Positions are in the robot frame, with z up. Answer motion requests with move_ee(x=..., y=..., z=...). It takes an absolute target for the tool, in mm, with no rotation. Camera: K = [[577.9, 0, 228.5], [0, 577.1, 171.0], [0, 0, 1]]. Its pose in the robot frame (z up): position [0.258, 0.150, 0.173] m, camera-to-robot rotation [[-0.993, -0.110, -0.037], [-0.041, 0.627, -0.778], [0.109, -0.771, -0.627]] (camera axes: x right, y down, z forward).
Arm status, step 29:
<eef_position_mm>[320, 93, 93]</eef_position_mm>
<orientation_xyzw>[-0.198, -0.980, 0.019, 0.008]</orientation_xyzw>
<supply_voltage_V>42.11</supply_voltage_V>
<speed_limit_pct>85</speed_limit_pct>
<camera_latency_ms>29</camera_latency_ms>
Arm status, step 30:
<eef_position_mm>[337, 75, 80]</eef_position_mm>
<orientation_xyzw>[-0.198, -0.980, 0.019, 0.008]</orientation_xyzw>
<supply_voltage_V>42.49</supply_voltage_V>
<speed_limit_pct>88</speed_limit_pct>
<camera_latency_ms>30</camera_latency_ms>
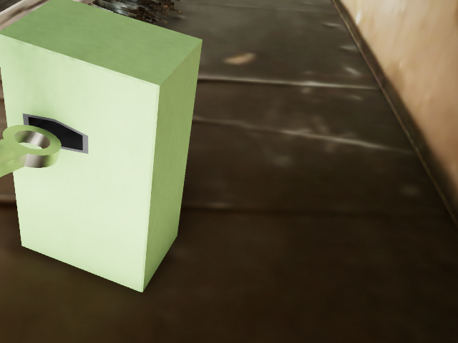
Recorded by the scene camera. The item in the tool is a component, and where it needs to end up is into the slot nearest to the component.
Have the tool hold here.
move_ee(x=337, y=75, z=80)
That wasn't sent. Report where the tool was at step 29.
[320, 93, 93]
